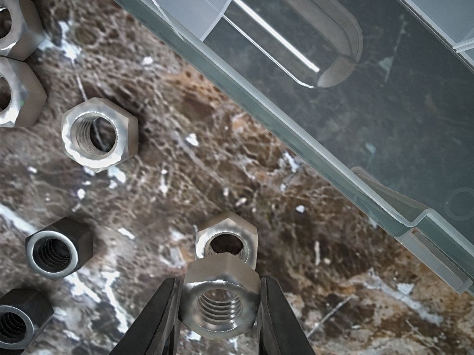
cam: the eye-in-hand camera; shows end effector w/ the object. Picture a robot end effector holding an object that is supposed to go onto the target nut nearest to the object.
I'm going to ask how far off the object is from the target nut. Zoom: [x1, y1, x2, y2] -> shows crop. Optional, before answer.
[160, 150, 340, 330]
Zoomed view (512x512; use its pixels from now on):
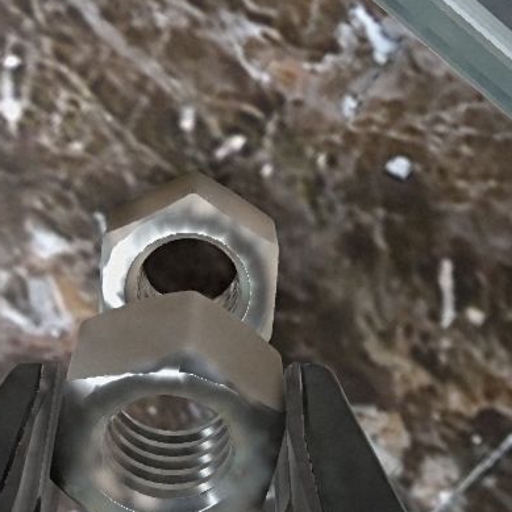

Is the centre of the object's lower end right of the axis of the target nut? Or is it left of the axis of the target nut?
Left

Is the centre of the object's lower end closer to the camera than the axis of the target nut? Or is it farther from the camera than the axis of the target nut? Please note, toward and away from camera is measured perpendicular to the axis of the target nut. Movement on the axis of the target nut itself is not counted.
Farther

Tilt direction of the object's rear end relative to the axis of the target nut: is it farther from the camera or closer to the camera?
Farther

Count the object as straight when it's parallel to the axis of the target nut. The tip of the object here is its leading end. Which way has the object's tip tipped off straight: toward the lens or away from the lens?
Toward the lens, by 10°.

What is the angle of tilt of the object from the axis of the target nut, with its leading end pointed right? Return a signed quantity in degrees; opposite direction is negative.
-1
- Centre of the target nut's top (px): (187, 292)
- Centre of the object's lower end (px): (172, 377)
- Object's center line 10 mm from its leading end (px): (167, 440)
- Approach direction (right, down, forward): [0.01, -0.19, 0.98]
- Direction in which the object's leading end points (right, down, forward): [0.00, -0.36, 0.93]
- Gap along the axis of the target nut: 14 mm
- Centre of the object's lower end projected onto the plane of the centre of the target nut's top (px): (178, 323)
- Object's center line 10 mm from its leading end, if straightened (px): (166, 427)
